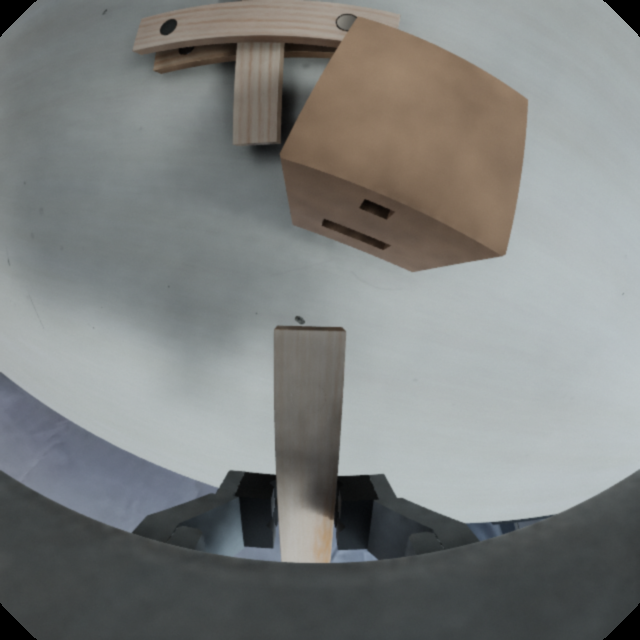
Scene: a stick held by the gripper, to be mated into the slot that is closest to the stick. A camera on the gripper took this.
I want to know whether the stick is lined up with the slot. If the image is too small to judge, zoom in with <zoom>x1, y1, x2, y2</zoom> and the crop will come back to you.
<zoom>190, 130, 570, 510</zoom>
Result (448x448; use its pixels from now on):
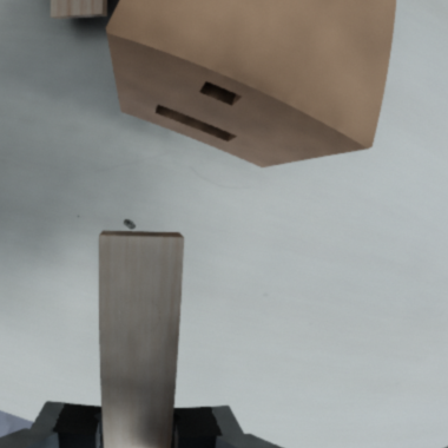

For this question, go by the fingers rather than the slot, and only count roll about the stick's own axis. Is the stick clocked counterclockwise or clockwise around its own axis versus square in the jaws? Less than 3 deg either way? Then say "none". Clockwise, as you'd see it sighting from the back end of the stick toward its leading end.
none

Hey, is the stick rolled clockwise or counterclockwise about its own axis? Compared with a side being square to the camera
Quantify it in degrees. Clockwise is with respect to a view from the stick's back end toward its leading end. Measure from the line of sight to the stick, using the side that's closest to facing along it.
1 deg clockwise

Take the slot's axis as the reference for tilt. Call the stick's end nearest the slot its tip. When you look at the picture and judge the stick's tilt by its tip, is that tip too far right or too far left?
The tip is too far left.

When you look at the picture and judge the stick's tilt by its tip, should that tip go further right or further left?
The tip should go further right.

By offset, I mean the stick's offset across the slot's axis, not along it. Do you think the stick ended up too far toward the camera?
Yes

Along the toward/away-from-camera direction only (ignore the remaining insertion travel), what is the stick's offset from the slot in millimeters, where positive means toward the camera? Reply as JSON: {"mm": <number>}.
{"mm": 3}

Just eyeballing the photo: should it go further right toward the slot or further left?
It should go further right.

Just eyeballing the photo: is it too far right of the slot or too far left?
It's too far left.

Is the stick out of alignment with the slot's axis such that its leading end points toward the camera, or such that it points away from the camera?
toward
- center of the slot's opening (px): (194, 123)
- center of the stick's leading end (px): (141, 233)
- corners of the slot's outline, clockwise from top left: (156, 103), (237, 136), (227, 141), (154, 112)
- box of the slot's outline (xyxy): [154, 103, 237, 141]
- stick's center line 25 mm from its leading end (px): (138, 340)
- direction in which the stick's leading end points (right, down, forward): [0.04, -0.99, -0.11]

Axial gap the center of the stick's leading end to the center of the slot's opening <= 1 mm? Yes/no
no
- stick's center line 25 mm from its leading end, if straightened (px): (103, 335)
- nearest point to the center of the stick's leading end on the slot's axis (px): (152, 235)
